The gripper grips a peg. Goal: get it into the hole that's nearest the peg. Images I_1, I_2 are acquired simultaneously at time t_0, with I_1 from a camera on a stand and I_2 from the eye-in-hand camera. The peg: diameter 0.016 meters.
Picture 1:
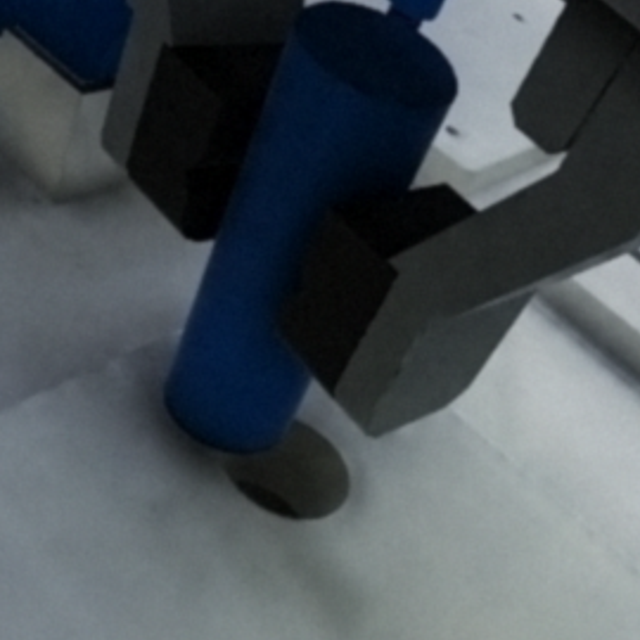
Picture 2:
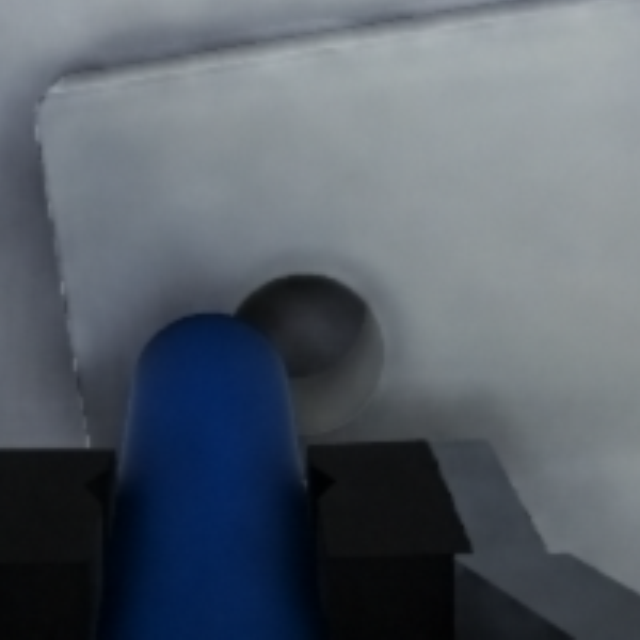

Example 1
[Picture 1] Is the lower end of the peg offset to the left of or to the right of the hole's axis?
Left
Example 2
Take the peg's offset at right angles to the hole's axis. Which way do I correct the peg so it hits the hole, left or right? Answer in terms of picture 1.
right
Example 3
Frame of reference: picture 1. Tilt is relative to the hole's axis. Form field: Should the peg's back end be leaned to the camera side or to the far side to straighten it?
The back end should be leaned 4° to the far side.
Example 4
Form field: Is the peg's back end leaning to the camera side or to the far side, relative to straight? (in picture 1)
The back end leans 4° to the camera side.
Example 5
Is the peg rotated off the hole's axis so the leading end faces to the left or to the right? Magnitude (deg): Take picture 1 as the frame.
Right, 1 degree
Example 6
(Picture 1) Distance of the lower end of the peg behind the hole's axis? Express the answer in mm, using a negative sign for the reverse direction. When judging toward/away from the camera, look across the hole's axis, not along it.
2.9
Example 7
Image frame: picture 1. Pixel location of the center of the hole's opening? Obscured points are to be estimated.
[286, 463]
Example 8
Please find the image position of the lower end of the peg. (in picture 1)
[226, 405]
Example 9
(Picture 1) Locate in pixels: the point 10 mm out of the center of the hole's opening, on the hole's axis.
[317, 407]
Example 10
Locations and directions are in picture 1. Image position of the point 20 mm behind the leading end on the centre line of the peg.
[278, 284]
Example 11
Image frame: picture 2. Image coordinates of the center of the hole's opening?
[303, 355]
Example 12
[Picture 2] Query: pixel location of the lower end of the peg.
[209, 385]
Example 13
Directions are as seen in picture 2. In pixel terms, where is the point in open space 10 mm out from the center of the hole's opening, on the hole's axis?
[312, 399]
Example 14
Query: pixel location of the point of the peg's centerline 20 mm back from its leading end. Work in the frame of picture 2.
[210, 509]
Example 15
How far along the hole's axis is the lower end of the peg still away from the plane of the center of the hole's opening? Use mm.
1.3 mm
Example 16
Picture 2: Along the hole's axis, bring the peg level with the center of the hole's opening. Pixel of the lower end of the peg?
[210, 379]
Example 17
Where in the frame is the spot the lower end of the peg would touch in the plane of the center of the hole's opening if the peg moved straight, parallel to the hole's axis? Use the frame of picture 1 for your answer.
[223, 413]
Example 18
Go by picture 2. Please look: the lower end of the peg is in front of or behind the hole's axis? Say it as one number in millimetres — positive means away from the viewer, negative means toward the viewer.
1.7
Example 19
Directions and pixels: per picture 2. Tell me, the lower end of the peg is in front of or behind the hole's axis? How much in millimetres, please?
Behind, 1.7 mm
